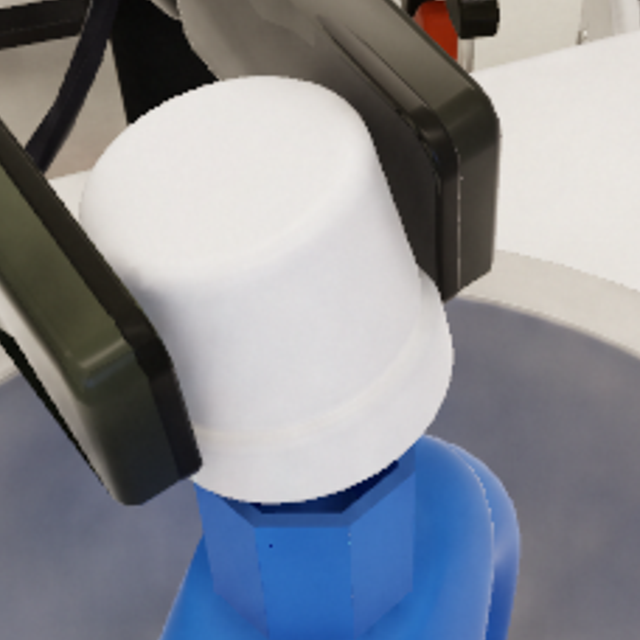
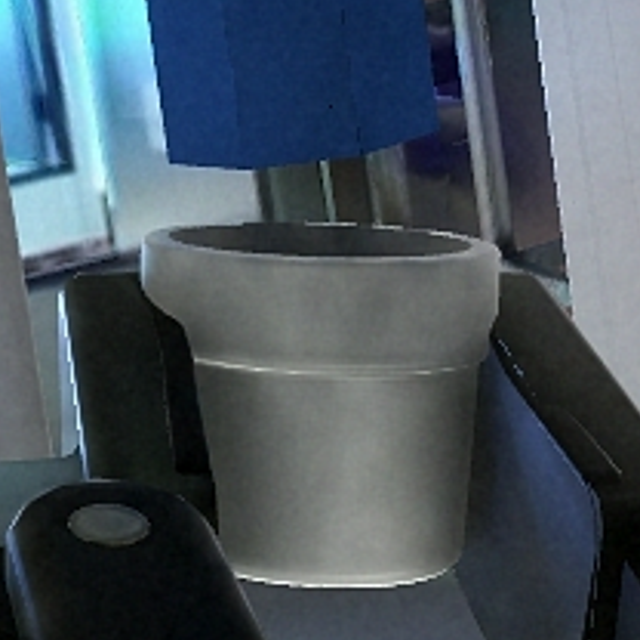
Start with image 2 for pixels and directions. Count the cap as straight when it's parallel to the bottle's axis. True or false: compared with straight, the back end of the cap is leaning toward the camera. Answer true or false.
true
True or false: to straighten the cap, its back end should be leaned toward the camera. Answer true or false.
false
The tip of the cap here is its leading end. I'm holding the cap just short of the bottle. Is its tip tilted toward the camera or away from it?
Away from the camera.
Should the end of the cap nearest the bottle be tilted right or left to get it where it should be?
left
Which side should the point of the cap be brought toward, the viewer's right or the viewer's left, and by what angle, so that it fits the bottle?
The viewer's left, 9°
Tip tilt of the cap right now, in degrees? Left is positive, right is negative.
-9°
